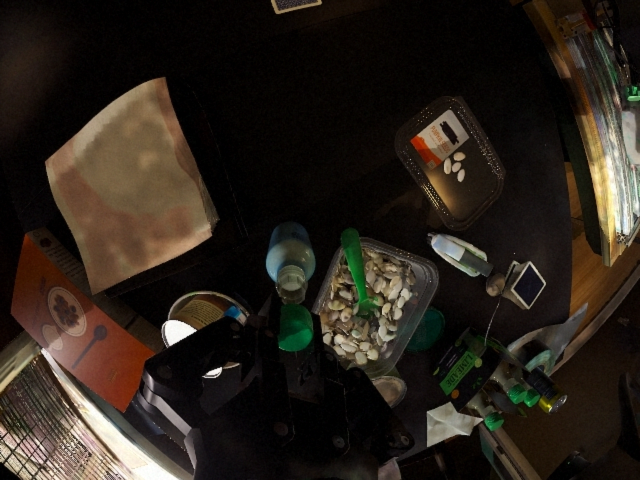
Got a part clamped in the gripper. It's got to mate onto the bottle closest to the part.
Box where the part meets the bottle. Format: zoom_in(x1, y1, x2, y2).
zoom_in(240, 260, 340, 360)
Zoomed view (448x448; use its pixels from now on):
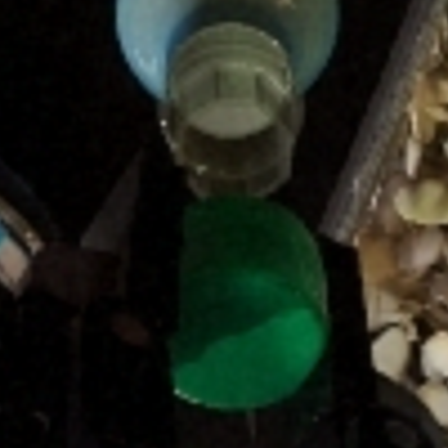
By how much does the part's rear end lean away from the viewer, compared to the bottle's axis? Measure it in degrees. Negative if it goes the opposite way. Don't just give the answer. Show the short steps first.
If it were straight, the part would be seen about 31° from end-on
It's seen about 35° from end-on
Its rear end leans 35 - 31 = 4° away from the viewer, so its leading end points toward the viewer
Answer: 4
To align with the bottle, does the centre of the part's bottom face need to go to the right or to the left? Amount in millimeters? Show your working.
Leading end at (232, 265), bottle at (233, 153)
Gap along the axis ≈ 29.4 mm
Pushed straight on, it lands at (228, 175)
Its miss has a component of 5.6 px to the left
Scale that way ≈ 6.04 px/mm
Offset = 5.6 / 6.04 = 0.9 mm
Answer: 0.9 mm right
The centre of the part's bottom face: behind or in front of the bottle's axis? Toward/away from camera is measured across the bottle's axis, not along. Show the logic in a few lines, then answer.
Leading end at (232, 265), bottle at (233, 153)
Gap along the axis ≈ 29.4 mm
Pushed straight on, it lands at (228, 175)
Its miss has a component of 22.0 px away from the viewer
Scale that way ≈ 5.39 px/mm
Offset = 22.0 / 5.39 = 4.1 mm
Answer: behind
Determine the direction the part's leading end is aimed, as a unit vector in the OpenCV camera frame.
[-0.11, -0.33, 0.94]
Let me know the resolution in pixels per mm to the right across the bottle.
6.1
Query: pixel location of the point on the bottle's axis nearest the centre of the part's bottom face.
(237, 241)
